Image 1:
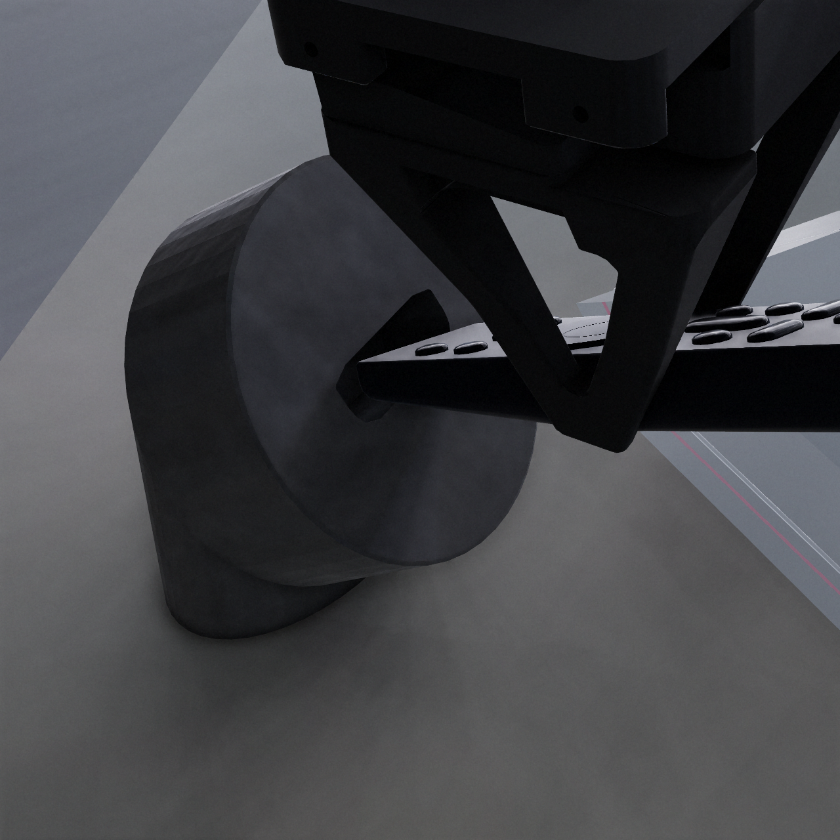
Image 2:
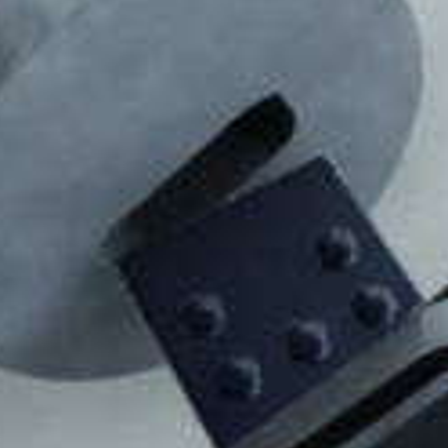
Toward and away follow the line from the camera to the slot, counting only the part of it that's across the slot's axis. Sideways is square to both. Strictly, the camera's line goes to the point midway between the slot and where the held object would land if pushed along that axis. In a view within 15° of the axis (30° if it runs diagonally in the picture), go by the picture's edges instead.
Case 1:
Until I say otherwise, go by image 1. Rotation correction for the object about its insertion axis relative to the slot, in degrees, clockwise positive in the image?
-21
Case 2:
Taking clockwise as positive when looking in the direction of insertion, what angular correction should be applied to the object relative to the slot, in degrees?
-21°
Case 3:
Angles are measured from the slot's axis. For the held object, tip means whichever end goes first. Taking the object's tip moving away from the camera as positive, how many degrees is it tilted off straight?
3°
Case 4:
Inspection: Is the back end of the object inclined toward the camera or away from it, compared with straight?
The back end is inclined 3° toward the camera.
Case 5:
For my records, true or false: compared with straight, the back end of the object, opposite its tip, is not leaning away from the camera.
True
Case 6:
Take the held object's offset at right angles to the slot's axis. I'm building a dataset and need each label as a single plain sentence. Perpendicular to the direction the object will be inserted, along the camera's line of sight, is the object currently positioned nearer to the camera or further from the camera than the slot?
It is positioned further from the camera.
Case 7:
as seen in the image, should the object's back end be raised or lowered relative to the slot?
it should be raised.
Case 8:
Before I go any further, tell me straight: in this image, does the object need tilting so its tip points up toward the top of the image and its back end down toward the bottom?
No
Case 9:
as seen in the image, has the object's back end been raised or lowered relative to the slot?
it's been lowered.
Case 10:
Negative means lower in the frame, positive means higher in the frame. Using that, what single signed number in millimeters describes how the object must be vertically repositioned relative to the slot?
+2.9 mm
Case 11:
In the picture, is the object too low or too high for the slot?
It's too low in the picture.
